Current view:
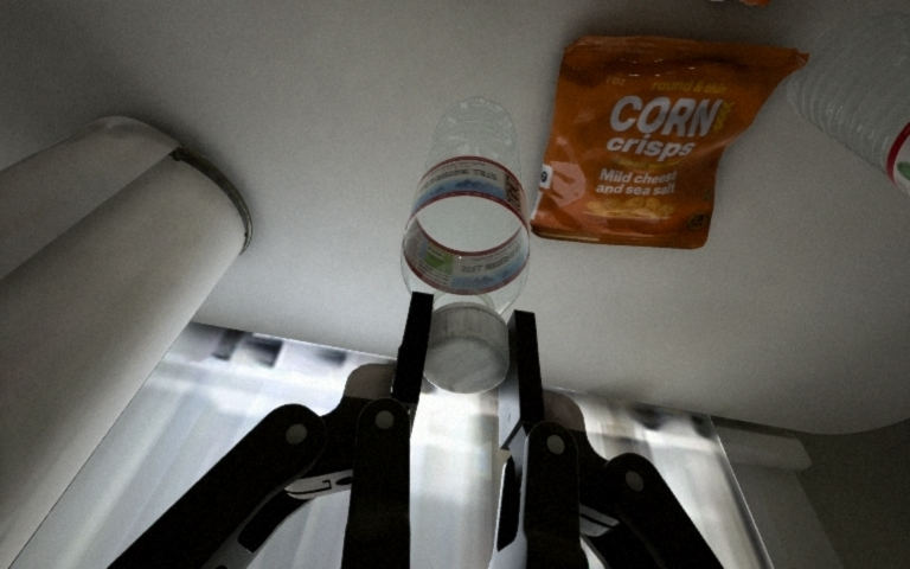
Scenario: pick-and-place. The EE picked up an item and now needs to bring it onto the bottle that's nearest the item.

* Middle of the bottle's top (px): (460,311)
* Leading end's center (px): (465,333)
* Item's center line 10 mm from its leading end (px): (464,356)
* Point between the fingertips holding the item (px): (467,318)
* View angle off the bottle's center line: 48°
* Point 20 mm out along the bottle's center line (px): (457,349)
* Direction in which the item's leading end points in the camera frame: [0.05, -0.62, 0.79]
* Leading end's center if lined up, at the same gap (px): (455,372)
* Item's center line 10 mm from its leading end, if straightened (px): (463,358)
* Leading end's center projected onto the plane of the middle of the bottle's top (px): (469,272)
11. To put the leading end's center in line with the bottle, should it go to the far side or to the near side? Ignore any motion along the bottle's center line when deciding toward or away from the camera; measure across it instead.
Far side
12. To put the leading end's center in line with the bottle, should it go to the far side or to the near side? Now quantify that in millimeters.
23.3 mm to the far side
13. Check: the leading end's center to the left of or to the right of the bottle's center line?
Right
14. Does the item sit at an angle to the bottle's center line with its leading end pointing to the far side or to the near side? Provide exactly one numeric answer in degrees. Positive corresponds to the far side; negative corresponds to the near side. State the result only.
6
